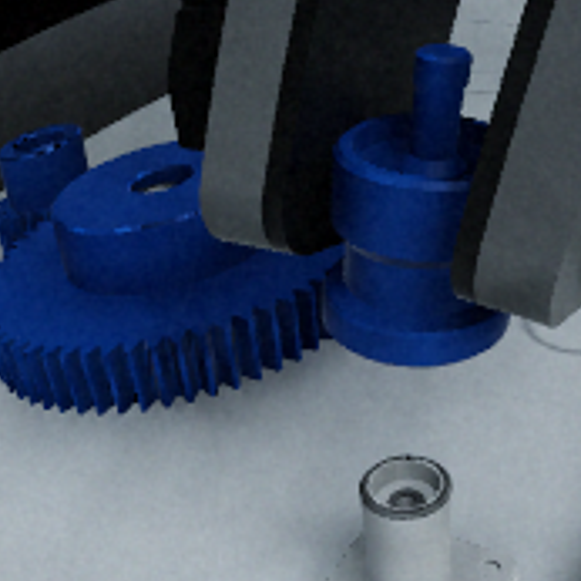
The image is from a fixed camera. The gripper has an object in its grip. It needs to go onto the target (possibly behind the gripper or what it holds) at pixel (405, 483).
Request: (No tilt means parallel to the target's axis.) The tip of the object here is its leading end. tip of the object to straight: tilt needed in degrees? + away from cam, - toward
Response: -2°

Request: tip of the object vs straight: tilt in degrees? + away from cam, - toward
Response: +2°

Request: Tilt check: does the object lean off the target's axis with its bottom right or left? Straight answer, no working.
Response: left

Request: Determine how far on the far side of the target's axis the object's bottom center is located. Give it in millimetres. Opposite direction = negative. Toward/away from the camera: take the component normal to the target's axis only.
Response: 1

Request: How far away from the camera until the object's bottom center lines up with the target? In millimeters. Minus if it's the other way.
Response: -1

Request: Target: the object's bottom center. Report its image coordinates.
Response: (415, 315)

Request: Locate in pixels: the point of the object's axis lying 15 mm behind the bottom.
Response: (432, 144)

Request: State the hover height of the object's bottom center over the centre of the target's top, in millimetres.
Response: 17

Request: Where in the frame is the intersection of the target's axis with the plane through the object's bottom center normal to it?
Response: (401, 324)

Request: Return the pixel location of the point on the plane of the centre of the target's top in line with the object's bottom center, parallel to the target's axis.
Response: (417, 473)

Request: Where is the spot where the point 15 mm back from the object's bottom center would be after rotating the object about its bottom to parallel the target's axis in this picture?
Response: (417, 140)
